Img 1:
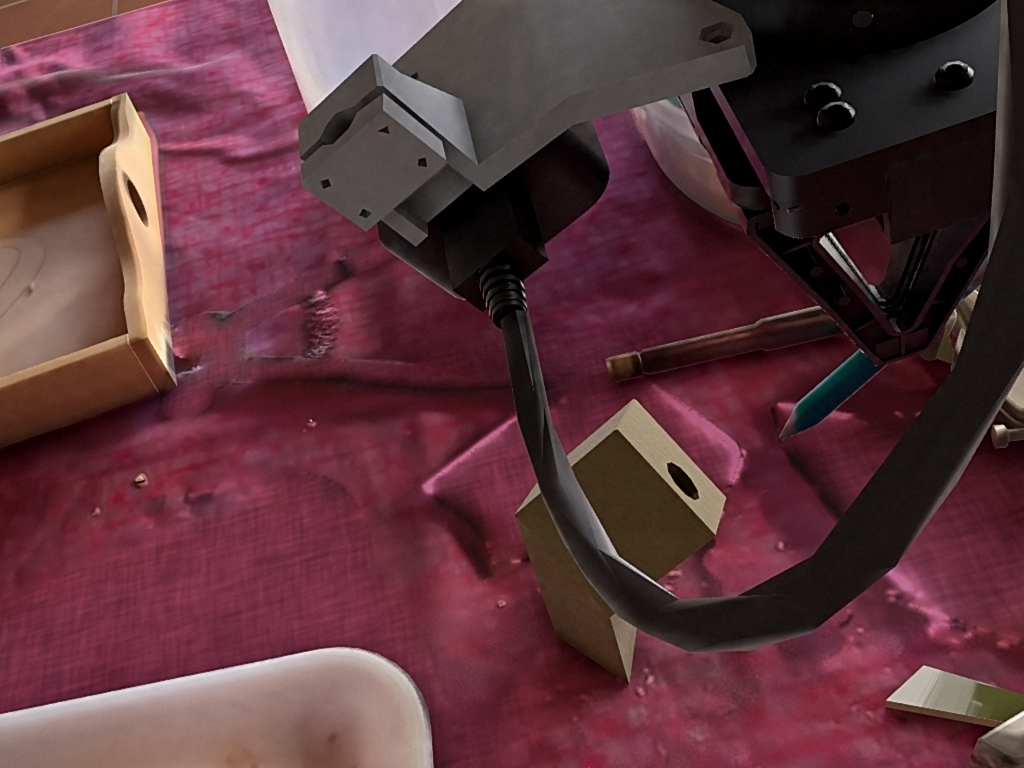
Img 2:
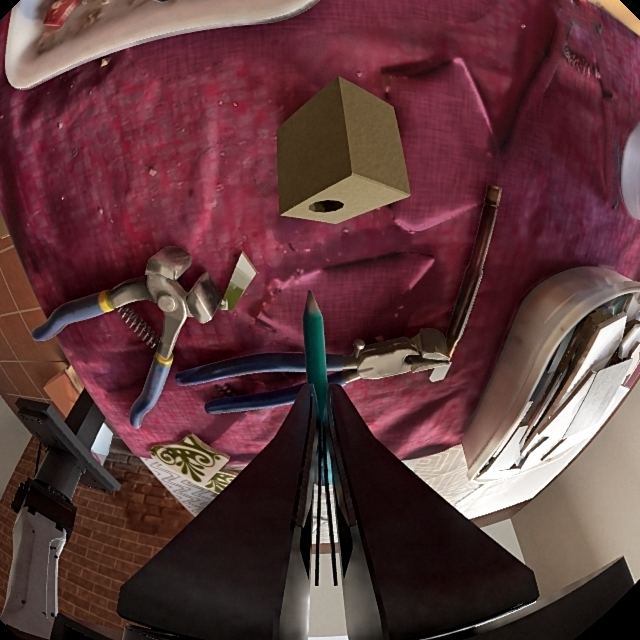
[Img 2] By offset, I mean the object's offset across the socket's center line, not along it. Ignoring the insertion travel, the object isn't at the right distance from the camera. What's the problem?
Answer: It's too far from the camera.
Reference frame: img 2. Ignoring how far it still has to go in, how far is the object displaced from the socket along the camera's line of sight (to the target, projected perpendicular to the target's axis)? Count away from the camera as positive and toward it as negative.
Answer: +1.8 mm
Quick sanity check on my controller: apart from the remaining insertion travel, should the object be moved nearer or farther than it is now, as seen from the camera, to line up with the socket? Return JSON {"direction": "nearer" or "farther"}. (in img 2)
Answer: {"direction": "nearer"}
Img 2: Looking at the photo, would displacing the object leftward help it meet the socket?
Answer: No
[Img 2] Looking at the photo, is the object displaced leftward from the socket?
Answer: Yes
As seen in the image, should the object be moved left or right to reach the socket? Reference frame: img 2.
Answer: Right
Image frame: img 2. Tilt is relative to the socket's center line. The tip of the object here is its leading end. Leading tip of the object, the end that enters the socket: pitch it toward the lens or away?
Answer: Toward the lens
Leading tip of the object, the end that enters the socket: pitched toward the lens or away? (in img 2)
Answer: Away
